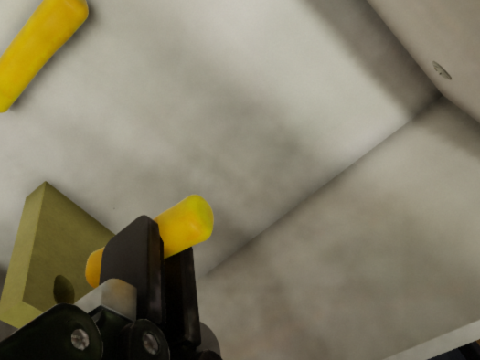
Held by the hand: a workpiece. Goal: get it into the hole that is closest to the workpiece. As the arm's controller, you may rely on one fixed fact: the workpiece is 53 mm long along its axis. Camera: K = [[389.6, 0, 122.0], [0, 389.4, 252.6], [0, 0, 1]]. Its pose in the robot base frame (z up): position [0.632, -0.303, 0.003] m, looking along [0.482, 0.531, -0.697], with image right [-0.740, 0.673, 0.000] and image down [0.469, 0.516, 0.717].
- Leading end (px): (92, 273)
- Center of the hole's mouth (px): (64, 293)
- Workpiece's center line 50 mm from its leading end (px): (198, 217)
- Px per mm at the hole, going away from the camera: 1.5
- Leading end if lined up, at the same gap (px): (104, 267)
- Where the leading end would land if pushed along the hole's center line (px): (50, 299)

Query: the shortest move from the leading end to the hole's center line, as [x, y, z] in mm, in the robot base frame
[0.0, 6.3, -7.1]

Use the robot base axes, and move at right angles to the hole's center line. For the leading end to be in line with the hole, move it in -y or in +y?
+y

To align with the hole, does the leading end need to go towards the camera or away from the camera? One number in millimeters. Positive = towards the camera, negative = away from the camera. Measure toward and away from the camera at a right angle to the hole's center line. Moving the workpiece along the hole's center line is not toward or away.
-9

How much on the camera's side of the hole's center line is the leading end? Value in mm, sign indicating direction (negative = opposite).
9

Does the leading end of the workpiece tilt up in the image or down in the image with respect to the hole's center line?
Up

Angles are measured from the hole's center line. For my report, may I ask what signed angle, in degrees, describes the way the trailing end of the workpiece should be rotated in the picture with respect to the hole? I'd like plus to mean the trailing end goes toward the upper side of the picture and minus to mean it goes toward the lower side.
+3.1°

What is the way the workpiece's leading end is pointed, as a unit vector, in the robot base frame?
[0.97, 0.10, -0.22]

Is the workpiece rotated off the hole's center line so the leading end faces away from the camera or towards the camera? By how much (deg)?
Away, 13.4°

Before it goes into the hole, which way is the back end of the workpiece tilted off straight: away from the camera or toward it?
The back end is tilted 13.4° toward the camera.

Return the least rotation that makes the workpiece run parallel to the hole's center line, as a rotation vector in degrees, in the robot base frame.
[0, -12, -6]
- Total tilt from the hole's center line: 13.7°
